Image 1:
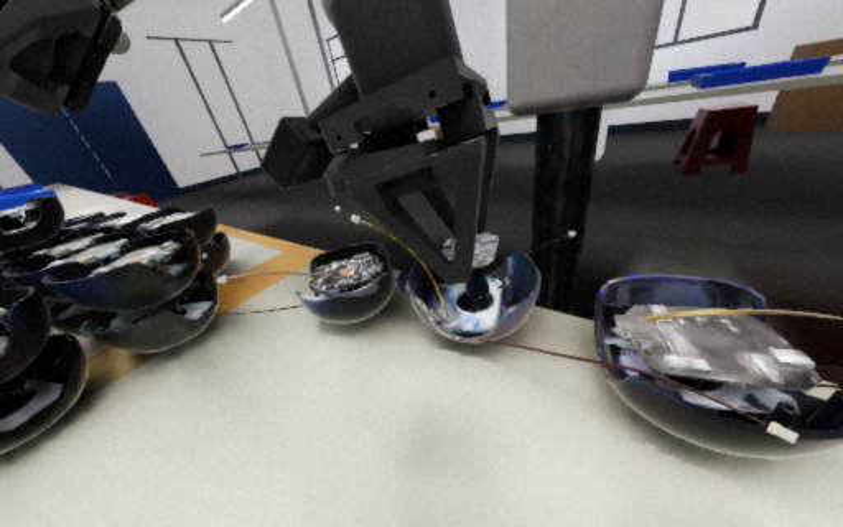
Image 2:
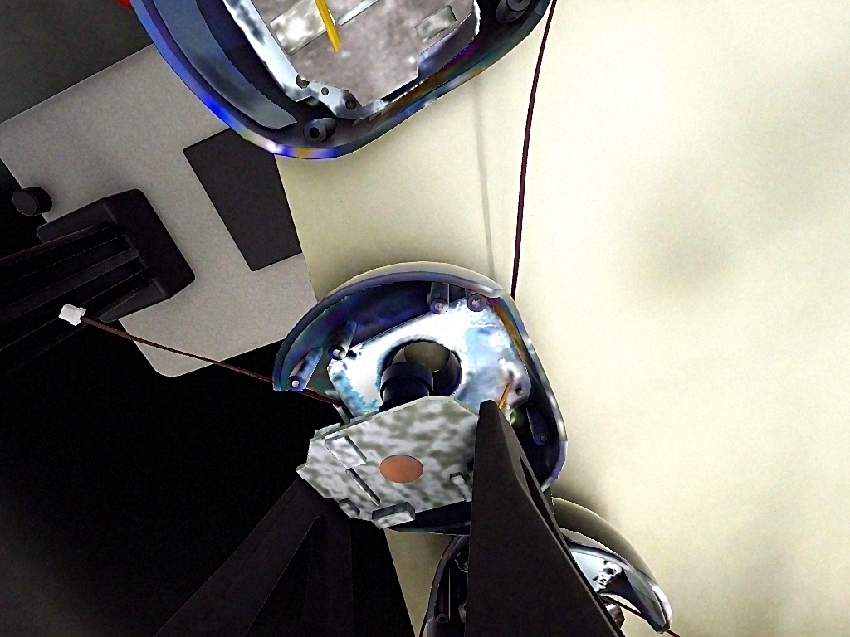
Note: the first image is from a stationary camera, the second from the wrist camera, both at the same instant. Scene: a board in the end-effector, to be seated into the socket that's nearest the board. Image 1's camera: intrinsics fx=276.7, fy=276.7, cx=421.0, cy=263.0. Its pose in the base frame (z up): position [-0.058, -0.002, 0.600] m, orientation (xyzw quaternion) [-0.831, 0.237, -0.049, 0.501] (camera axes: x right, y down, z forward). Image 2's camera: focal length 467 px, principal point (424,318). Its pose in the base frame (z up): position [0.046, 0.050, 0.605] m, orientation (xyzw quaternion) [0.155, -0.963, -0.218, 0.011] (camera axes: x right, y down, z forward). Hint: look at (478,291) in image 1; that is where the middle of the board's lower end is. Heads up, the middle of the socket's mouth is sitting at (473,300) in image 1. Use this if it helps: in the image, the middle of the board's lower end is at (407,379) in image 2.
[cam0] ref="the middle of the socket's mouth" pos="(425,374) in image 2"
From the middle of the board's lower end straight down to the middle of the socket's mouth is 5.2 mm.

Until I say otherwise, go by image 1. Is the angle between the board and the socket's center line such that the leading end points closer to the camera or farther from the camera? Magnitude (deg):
5° closer
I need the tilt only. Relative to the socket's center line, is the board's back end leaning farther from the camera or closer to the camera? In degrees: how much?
5° farther
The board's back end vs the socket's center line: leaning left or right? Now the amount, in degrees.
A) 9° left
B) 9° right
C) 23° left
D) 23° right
A
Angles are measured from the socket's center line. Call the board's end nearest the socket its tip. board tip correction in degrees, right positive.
-9
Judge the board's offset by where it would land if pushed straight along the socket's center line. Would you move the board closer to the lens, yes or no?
Yes
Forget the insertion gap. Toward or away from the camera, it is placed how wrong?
Too far away from the camera
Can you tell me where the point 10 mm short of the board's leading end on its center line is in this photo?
(475,279)
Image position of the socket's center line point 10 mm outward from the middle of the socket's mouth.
(472,289)
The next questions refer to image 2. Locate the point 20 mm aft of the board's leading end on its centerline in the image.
(404,428)
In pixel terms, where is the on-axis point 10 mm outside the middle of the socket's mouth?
(423,392)
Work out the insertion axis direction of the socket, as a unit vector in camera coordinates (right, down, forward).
[0.05, -0.42, 0.90]
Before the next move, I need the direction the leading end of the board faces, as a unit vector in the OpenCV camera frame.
[0.02, -0.57, 0.82]
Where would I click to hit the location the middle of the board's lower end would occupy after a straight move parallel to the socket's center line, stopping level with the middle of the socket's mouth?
(408,371)
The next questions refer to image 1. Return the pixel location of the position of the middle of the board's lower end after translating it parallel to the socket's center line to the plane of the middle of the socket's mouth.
(478,297)
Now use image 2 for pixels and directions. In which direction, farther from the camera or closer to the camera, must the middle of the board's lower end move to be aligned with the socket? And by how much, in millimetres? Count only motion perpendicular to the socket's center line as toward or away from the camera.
0.5 mm farther
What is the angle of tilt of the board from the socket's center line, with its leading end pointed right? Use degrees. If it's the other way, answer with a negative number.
-3
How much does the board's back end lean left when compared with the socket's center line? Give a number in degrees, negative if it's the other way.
-3
